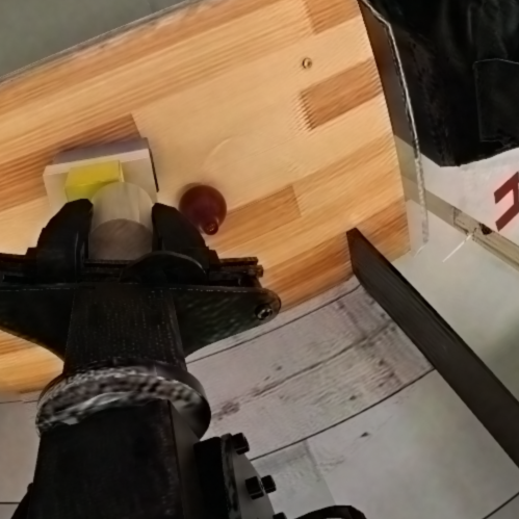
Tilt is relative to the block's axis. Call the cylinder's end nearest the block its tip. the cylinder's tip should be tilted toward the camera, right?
no

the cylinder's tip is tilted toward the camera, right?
yes

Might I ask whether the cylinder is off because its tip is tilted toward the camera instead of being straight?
Yes

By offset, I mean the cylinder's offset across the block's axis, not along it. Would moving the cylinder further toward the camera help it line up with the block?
No

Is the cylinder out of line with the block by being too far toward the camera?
Yes

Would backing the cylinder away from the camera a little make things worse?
No

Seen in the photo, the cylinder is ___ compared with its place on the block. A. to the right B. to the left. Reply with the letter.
A

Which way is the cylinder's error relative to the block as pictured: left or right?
Right

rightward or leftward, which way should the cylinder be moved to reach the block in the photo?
leftward
